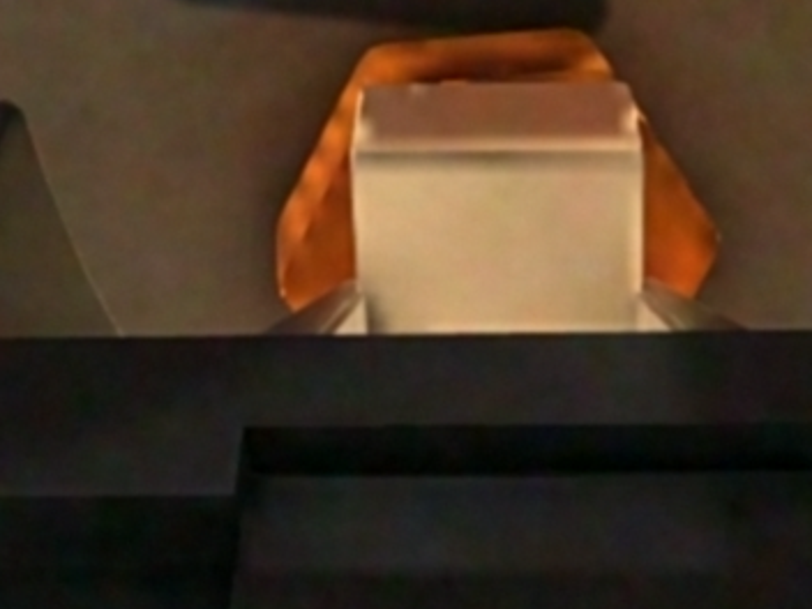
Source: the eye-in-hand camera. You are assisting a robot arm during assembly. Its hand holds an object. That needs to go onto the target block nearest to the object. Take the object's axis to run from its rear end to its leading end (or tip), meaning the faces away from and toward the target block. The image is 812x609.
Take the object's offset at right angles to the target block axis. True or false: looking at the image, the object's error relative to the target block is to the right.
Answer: False

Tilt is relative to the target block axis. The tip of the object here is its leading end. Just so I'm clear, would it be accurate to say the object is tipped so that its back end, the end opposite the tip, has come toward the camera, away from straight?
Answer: No

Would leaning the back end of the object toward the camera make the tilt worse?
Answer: No

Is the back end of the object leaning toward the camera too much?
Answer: No

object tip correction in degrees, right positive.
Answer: -10

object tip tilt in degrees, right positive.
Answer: 10

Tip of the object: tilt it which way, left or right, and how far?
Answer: 10° to the left
